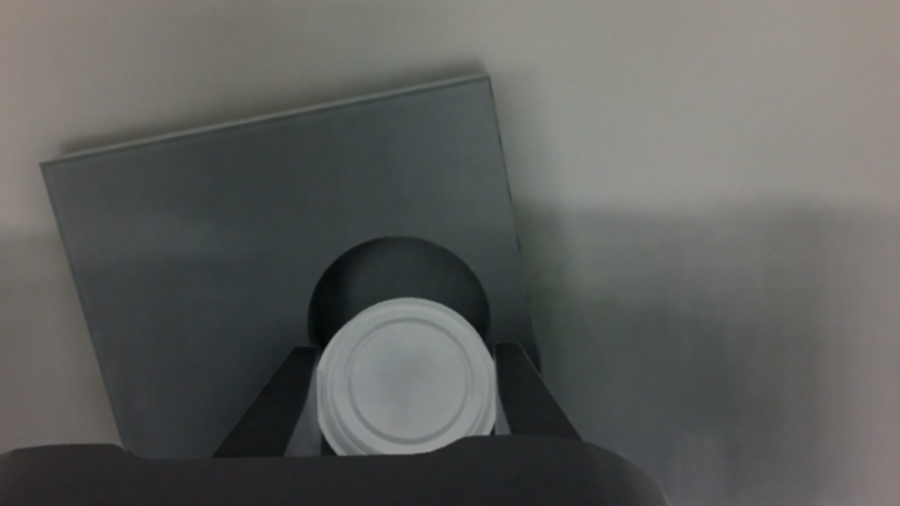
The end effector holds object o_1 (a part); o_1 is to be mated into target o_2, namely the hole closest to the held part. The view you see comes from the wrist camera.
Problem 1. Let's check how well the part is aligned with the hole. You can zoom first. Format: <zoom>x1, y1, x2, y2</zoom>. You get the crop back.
<zoom>150, 46, 610, 506</zoom>
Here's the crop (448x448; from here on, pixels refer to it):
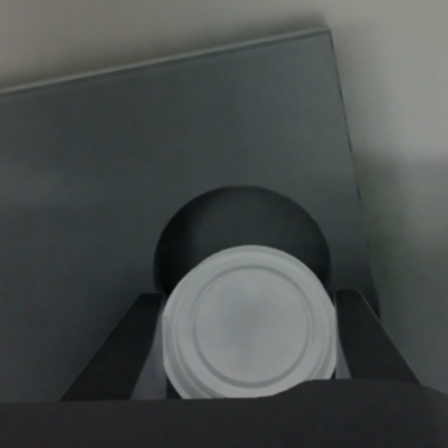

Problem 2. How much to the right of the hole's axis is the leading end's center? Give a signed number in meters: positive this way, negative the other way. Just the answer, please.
0.003

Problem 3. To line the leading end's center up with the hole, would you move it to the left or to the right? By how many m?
left, 0.003 m

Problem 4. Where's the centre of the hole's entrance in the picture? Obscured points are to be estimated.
(242, 272)

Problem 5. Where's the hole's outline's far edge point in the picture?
(235, 355)

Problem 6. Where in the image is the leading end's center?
(251, 326)

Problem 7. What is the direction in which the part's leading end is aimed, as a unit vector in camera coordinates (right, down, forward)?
[0.00, -0.07, 1.00]

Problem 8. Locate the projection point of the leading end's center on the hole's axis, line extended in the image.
(241, 278)

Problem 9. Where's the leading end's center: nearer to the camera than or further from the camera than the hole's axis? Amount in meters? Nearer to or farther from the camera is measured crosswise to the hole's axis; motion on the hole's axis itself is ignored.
further, 0.009 m

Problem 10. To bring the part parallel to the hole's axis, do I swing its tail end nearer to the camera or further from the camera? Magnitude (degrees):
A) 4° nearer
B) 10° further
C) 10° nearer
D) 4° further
B

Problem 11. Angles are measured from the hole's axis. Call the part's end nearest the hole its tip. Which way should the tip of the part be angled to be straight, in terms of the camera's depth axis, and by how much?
Toward the camera, 10°

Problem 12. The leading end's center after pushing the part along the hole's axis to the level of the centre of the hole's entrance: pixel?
(252, 318)

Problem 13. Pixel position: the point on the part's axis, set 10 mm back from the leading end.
(249, 337)

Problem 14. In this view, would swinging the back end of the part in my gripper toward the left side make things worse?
Yes

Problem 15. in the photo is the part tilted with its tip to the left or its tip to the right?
right
